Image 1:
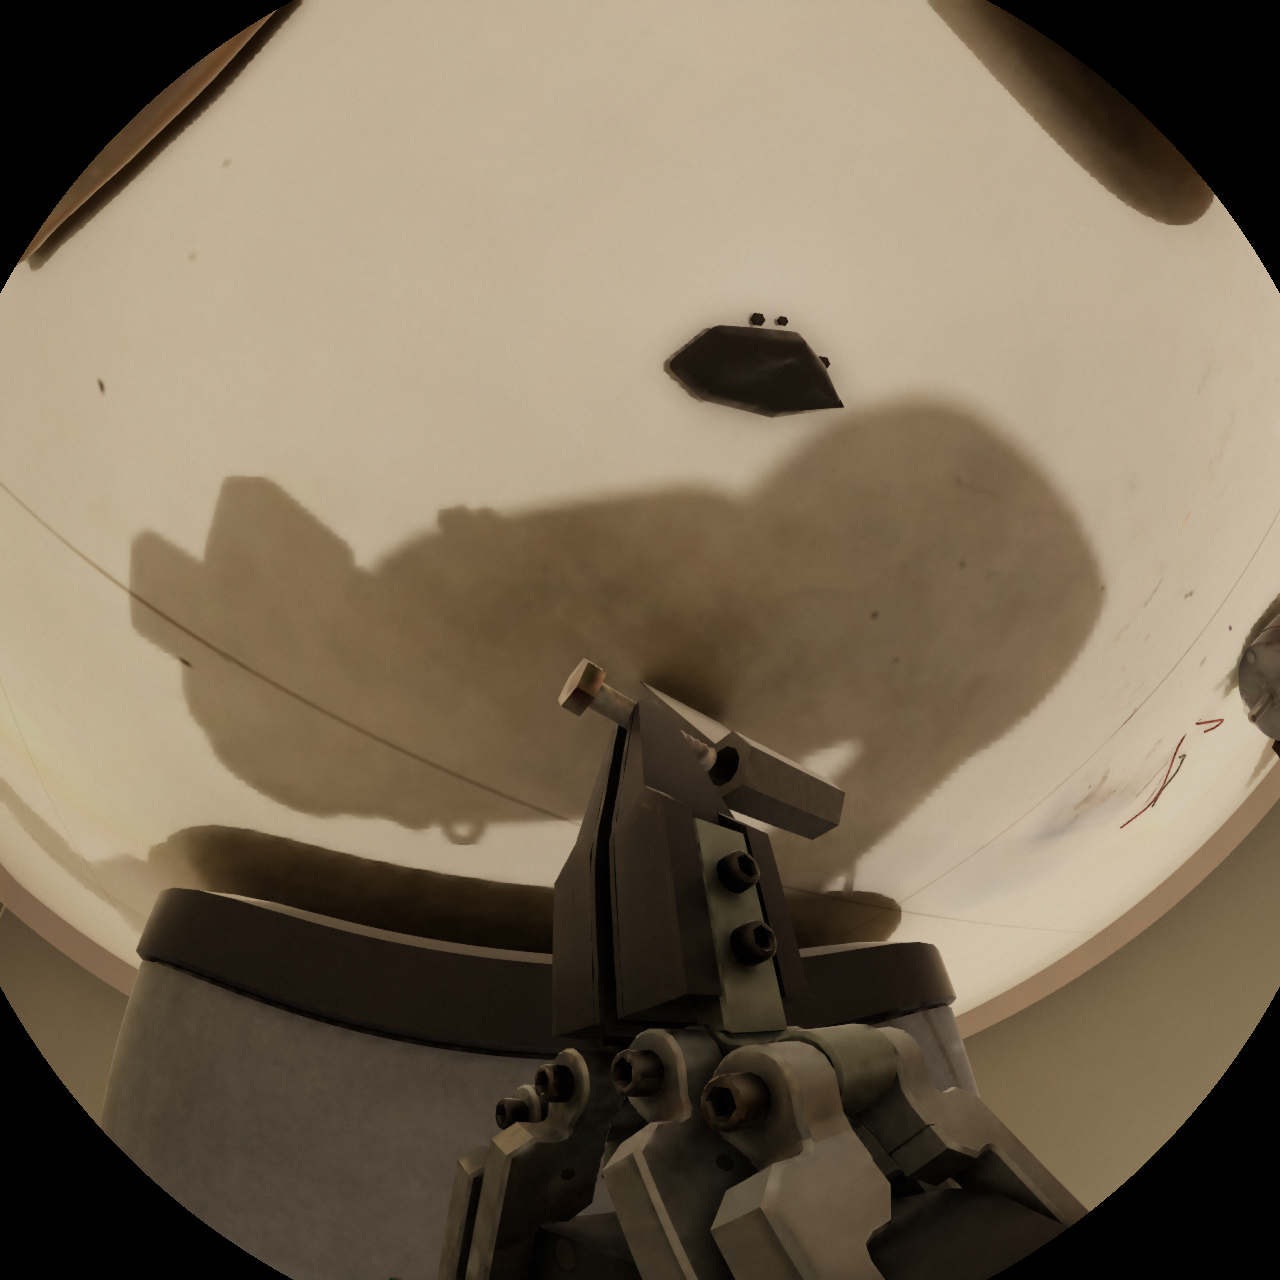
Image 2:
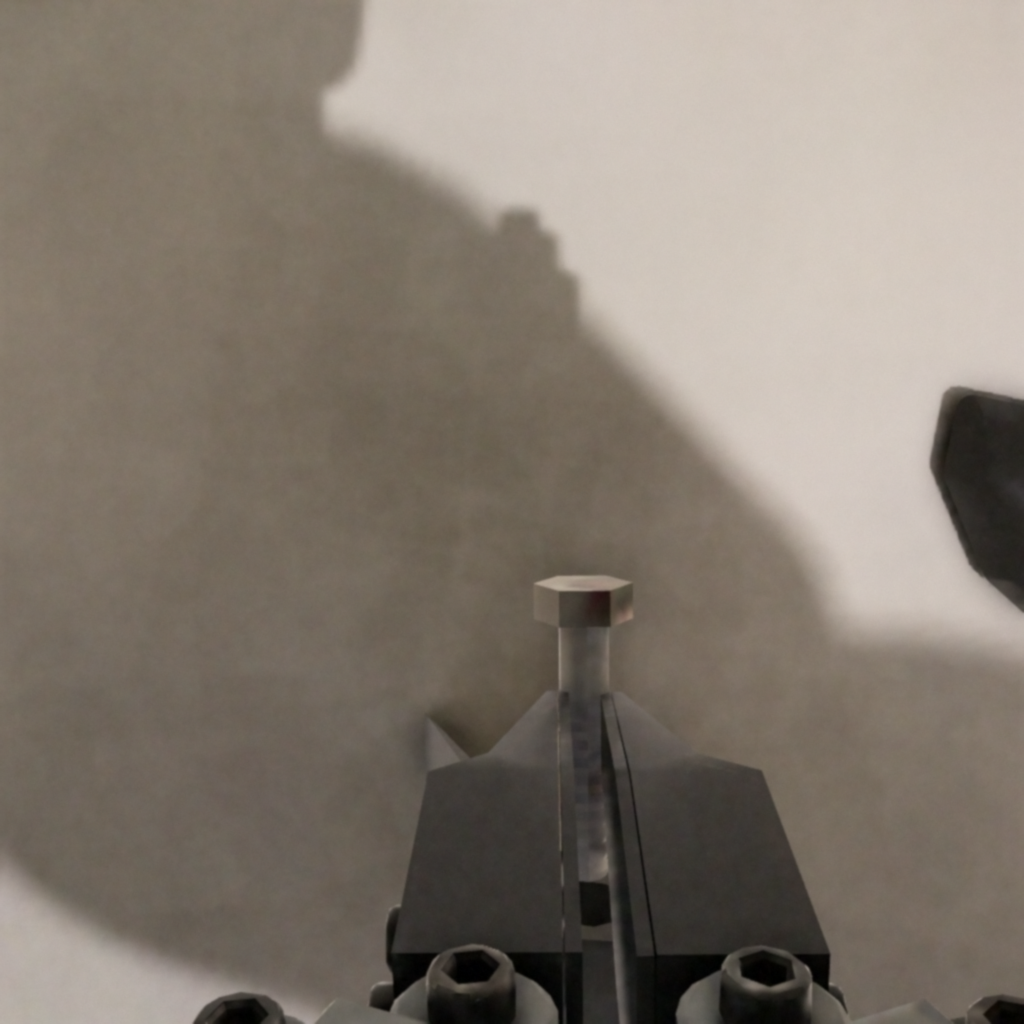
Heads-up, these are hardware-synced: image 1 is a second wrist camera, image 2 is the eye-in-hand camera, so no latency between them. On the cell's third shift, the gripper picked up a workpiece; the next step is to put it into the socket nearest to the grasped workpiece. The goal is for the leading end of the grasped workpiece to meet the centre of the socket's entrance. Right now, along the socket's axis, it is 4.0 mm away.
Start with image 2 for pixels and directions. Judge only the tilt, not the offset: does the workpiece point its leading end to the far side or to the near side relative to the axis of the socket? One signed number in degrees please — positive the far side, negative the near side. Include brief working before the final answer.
If it were straight, the workpiece would be seen about 59° from end-on
It's seen about 67° from end-on
Its rear end leans 67 - 59 = 8° to the far side, so its leading end points to the near side
So: -8
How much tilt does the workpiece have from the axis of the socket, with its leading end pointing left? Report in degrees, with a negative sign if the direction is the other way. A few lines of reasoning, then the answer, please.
Leading end at [585, 873]
30 mm back along its center line: [583, 613]
If it were straight, that would be at [588, 623]
The difference has a component of 5.2 px left
At about 9.17 px/mm, that's 5.2 / 9.17 = 0.6 mm
Its rear end leans asin(0.6 / 30) = 1° that way, so its leading end points right
So: -1
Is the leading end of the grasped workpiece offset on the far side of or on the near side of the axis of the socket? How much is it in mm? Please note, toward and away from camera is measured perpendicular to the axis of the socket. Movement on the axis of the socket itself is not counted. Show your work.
Image 2: leading end at [585, 873], socket at [587, 903]
Image 1: leading end at [709, 761], socket at [723, 766]
Let g be the gap along the axis, d the offset away from image 2's camera, and s the offset to the right in image 2
s ≈ -0.3 mm
In image 2 it looks 3.2 mm out along the axis: 0.84 g + 0.54 d = 3.2
In image 1 it looks 0.4 mm across the axis (down is positive): -0.63 d - 0.77 s = 0.4
Solving: g = 4.0 mm, d = -0.3 mm
So: 0.3 mm to the near side
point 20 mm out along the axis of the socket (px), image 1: [649, 731]
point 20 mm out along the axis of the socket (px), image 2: [589, 742]
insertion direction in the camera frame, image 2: [0.00, 0.97, 0.25]
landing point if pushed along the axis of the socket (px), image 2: [585, 903]
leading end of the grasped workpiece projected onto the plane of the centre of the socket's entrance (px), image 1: [722, 767]
